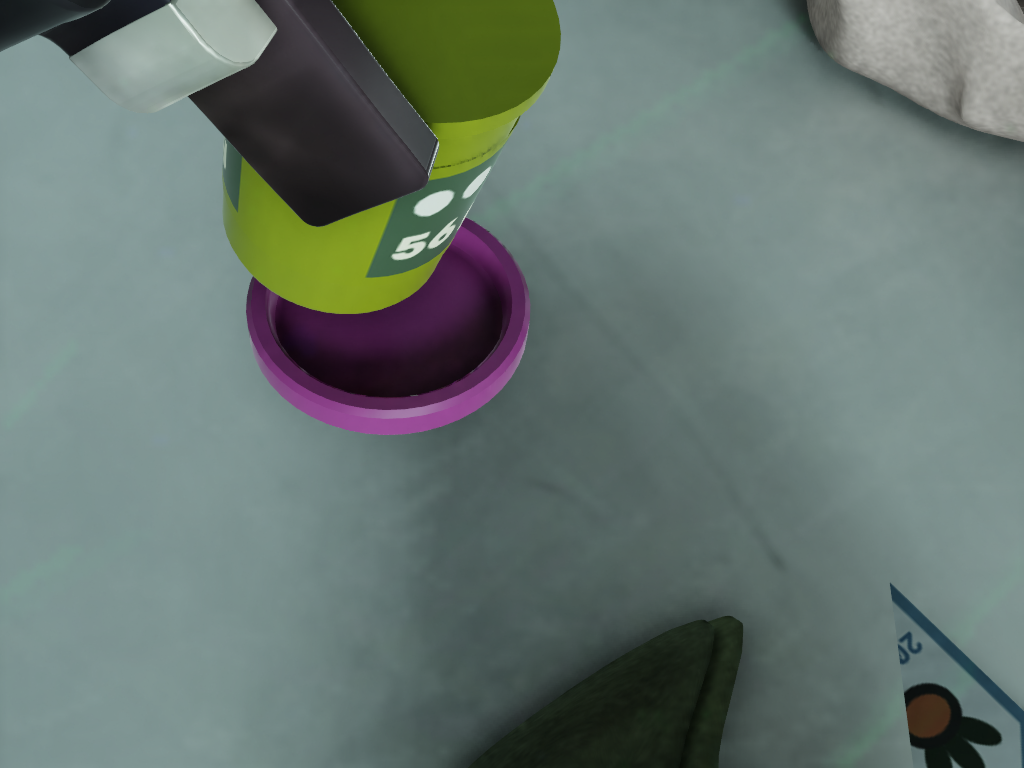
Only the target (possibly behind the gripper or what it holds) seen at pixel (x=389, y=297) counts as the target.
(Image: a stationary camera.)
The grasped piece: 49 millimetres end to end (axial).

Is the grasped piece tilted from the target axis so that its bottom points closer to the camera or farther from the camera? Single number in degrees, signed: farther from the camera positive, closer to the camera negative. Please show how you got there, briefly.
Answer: If it were straight, the grasped piece would be seen about 43° from end-on
It's seen about 40° from end-on
Its top leans 43 - 40 = 3° closer to the camera, so its bottom points farther from the camera
Answer: 3
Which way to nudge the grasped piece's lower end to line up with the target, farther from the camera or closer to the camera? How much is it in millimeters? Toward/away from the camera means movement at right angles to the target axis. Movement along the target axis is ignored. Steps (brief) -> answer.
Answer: Bottom at (333, 227), target at (389, 297)
Gap along the axis ≈ 12.4 mm
Pushed straight in, it lands at (337, 274)
Its miss has a component of 24.5 px farther from the camera
Scale that way ≈ 4.33 px/mm
Offset = 24.5 / 4.33 = 5.7 mm
Answer: closer, 5.7 mm
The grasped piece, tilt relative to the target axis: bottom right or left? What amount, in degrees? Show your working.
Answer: Bottom at (333, 227)
30 mm back along its center line: (368, 103)
If it were straight, that would be at (323, 90)
The difference has a component of 44.3 px right
At about 6.76 px/mm, that's 44.3 / 6.76 = 6.6 mm
Its top leans asin(6.6 / 30) = 13° that way, so its bottom points left
Answer: left, 13 deg
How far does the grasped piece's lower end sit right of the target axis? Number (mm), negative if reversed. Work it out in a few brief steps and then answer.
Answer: Bottom at (333, 227), target at (389, 297)
Gap along the axis ≈ 12.4 mm
Pushed straight in, it lands at (337, 274)
Its miss has a component of 51.5 px left
Scale that way ≈ 5.65 px/mm
Offset = 51.5 / 5.65 = 9.1 mm
Answer: -9.1
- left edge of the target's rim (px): (267, 301)
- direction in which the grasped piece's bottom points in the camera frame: [-0.30, 0.51, 0.81]
